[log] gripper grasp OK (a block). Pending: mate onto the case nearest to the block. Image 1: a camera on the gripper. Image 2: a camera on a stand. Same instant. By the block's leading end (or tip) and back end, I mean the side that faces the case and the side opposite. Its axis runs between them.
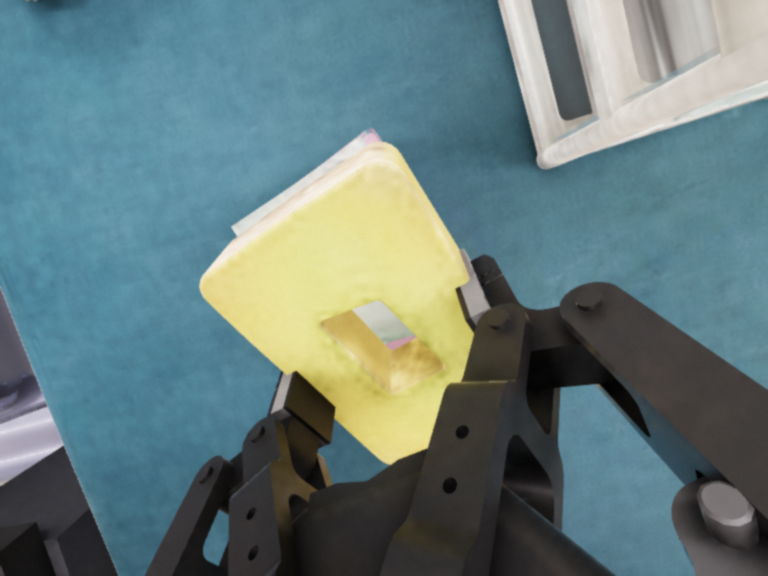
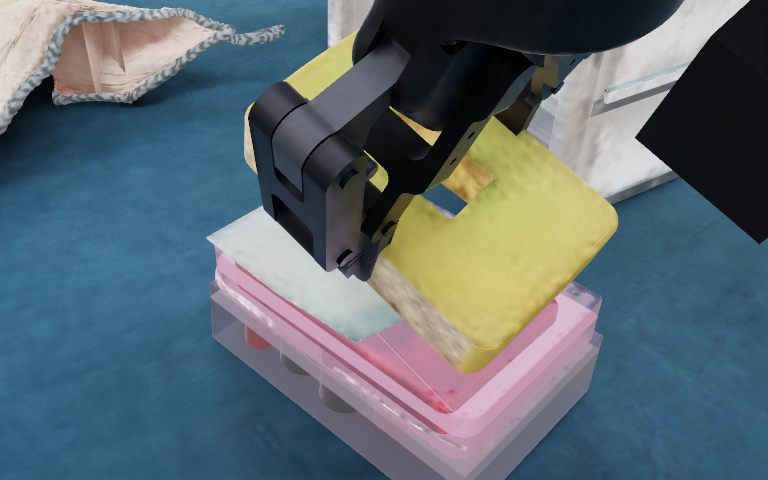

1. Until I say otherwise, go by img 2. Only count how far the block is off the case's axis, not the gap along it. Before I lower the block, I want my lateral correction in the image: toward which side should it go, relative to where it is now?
The left.
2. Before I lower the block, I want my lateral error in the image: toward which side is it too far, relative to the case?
The right.
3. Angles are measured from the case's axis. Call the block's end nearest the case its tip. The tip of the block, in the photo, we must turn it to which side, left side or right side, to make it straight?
right
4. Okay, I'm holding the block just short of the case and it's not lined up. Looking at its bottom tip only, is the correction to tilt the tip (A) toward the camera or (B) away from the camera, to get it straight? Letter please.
A
